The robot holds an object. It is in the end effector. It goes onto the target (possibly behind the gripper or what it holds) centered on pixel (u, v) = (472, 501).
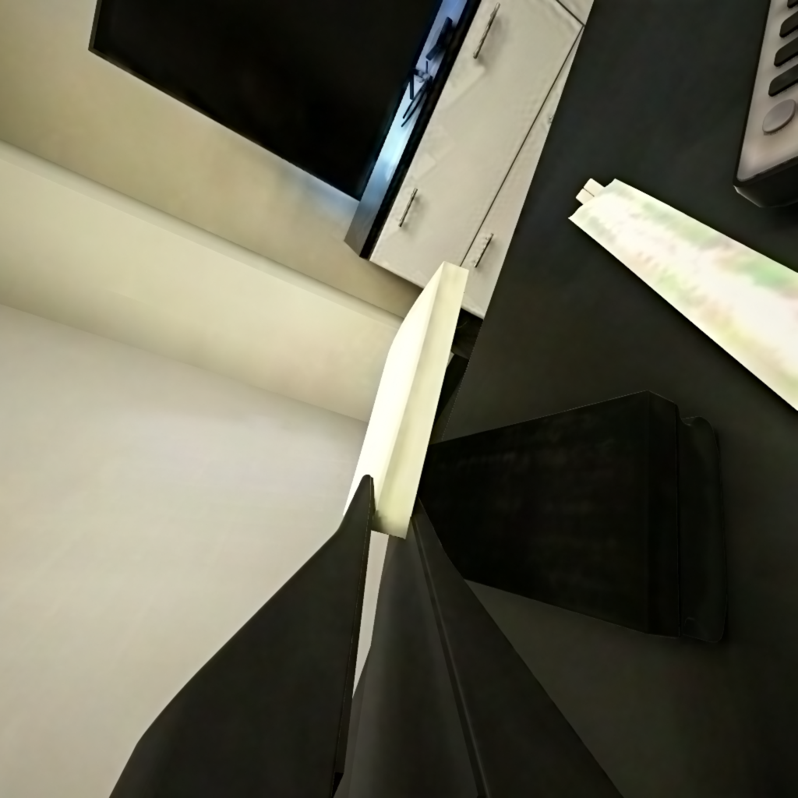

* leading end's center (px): [407, 418]
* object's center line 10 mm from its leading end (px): [380, 409]
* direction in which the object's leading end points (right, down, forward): [0.94, 0.30, 0.15]
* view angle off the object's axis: 80°
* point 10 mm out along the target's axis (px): [448, 494]
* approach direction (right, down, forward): [0.88, 0.31, 0.35]
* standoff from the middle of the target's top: 29.7 mm
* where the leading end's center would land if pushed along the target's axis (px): [474, 440]
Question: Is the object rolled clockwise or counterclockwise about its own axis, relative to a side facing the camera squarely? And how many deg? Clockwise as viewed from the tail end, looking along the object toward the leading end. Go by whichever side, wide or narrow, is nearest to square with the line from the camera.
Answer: counterclockwise, 14°
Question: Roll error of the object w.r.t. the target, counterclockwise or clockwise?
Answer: clockwise
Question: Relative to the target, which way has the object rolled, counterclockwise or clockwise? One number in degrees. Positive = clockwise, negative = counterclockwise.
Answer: 3
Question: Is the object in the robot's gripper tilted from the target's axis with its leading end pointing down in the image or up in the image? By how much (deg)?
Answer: 0°
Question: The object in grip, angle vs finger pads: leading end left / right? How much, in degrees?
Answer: right, 90°
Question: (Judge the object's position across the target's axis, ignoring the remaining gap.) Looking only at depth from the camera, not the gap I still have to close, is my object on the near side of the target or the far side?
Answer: It's on the far side.
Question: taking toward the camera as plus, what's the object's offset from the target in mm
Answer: -9.2 mm
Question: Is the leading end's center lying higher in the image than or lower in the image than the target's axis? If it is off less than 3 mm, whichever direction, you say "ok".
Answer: higher
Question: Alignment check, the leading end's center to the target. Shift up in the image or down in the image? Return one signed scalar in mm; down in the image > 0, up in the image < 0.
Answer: 21.7
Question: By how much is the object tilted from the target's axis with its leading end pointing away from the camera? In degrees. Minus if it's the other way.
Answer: -12
